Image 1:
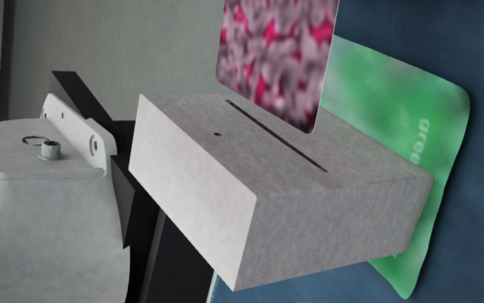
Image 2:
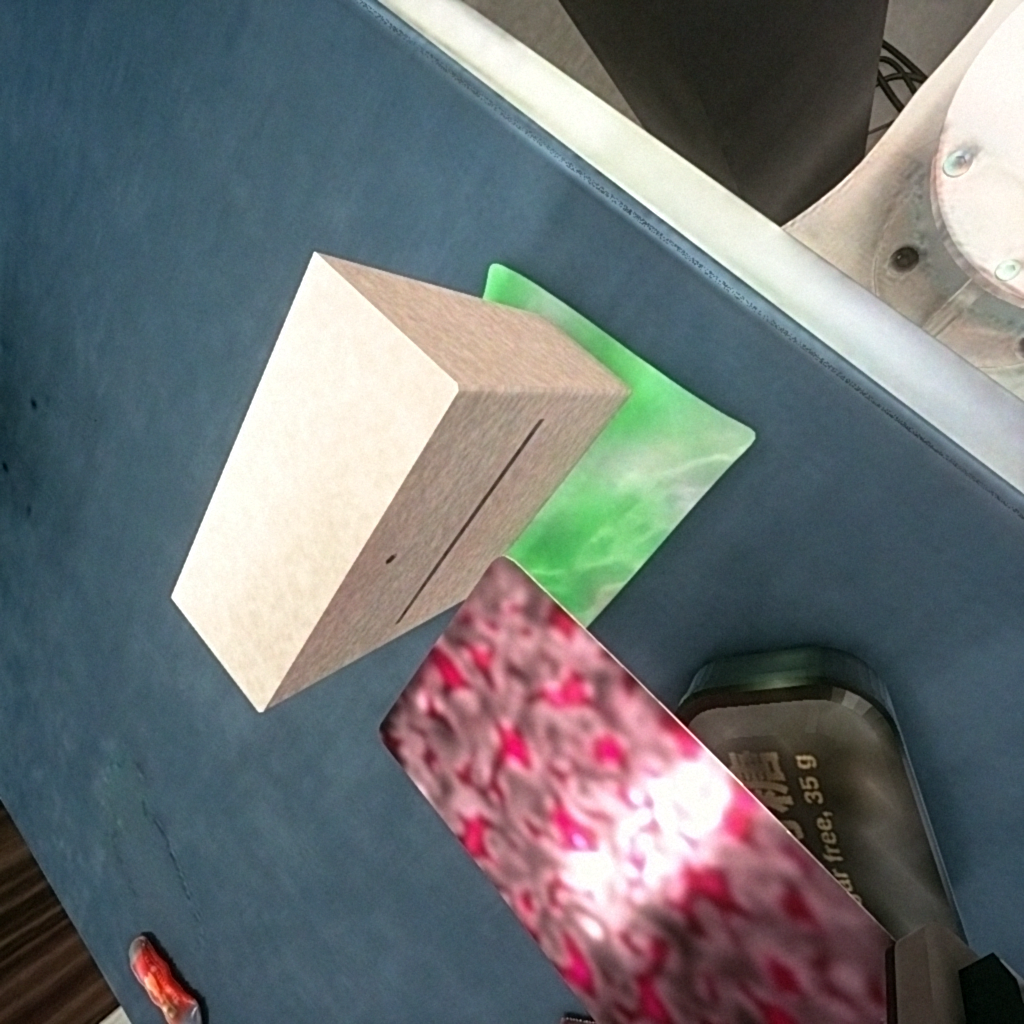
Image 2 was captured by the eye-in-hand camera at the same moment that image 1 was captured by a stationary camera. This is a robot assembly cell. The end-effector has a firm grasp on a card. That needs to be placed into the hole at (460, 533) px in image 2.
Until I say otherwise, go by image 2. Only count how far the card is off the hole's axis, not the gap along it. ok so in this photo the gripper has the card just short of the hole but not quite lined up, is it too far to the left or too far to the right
too far to the left

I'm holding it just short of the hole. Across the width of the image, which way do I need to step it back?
To the right.

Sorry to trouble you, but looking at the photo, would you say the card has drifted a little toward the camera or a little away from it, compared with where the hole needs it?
toward

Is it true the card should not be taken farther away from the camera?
No

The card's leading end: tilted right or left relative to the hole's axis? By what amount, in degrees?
Right, 1°

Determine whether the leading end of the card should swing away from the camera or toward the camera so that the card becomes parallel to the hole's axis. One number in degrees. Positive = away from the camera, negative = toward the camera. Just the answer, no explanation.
-5

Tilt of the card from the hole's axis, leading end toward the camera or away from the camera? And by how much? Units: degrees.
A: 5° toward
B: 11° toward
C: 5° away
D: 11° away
C
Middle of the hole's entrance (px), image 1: (270, 132)
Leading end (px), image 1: (258, 105)
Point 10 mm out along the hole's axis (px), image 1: (276, 107)
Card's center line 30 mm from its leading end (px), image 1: (270, 13)
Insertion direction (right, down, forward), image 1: [-0.21, 0.90, 0.38]
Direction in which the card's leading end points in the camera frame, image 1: [-0.12, 0.91, 0.39]
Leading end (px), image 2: (431, 650)
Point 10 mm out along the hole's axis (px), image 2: (491, 564)
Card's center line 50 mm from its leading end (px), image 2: (617, 868)
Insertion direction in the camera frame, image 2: [-0.69, -0.68, 0.25]
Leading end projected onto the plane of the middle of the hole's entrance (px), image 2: (380, 593)
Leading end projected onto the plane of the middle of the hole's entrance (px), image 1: (247, 148)

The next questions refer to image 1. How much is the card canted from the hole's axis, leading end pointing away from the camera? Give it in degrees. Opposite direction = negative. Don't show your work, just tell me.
1
